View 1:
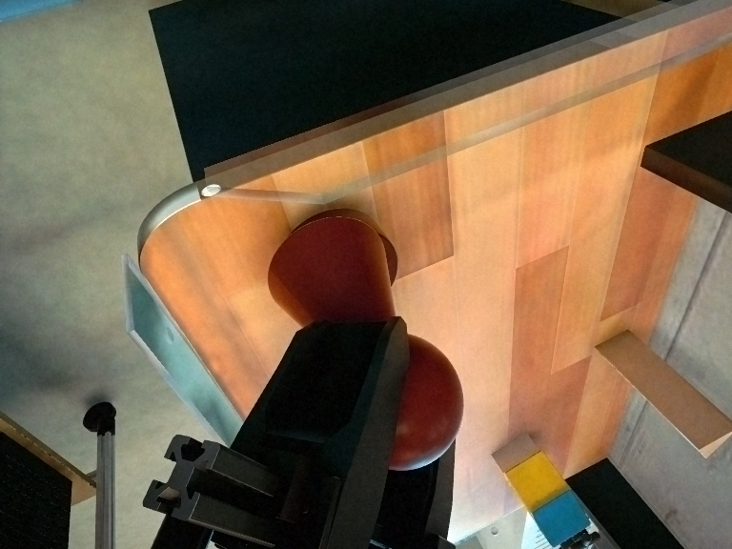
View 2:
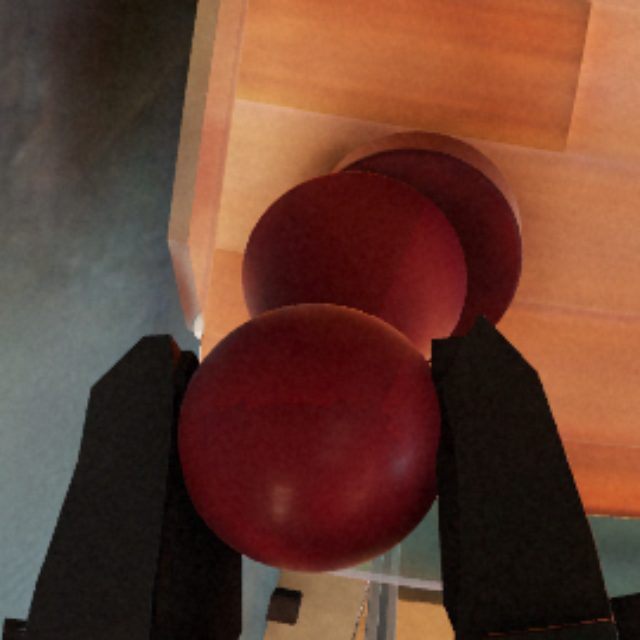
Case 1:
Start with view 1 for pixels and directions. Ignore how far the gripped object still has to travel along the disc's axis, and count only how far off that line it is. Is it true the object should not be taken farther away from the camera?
No
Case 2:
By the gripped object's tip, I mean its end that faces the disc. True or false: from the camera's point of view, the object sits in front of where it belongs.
True
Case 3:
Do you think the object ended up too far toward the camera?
Yes
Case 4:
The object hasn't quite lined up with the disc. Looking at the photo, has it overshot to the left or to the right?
It has overshot to the left.
